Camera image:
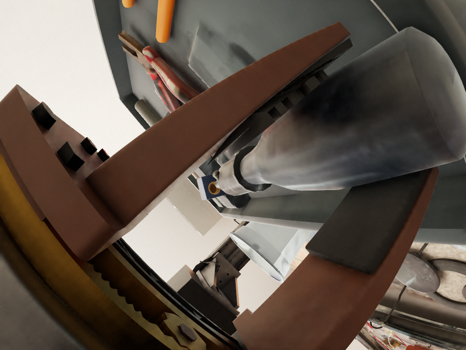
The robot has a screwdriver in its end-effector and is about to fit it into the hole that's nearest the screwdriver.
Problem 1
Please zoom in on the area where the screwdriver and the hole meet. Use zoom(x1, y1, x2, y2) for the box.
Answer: zoom(170, 150, 270, 250)
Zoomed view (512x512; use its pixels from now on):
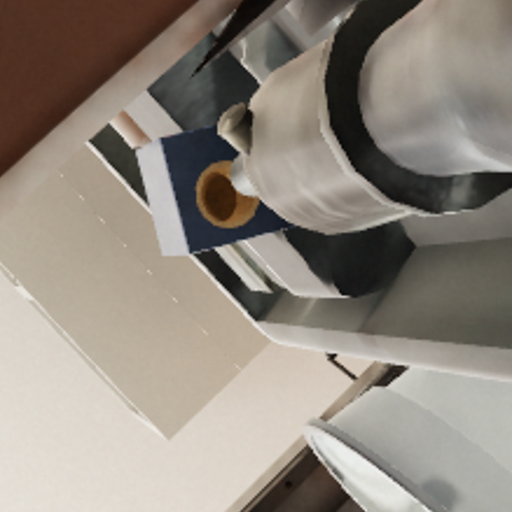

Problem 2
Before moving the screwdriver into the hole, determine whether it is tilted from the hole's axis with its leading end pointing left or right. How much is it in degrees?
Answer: 0°

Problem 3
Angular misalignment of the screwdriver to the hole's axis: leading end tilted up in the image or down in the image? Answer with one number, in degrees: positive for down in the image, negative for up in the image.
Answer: +1
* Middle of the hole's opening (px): (227, 194)
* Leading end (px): (251, 174)
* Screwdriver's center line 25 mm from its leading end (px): (293, 158)

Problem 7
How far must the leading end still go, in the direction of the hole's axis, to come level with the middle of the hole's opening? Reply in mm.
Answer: Unclear from nearly end-on: roughly 0 to 11 mm. A side view would help.
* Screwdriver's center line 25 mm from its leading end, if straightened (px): (293, 162)
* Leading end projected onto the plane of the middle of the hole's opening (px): (249, 174)
